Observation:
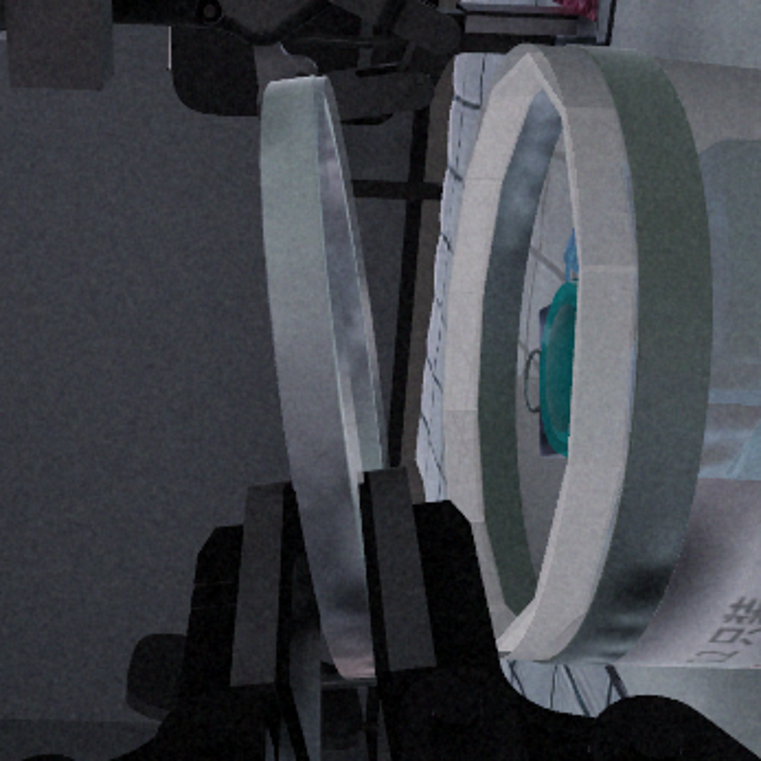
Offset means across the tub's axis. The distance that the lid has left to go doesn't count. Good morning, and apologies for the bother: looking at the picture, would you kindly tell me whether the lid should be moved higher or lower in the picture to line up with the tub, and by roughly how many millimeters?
Higher, by 5.2 mm
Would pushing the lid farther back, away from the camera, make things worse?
Yes
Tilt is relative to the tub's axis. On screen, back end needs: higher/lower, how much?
Higher, 9°
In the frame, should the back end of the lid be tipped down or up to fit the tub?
up
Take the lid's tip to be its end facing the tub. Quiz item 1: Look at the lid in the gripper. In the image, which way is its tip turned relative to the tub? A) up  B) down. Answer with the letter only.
A
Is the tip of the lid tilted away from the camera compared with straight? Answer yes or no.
no
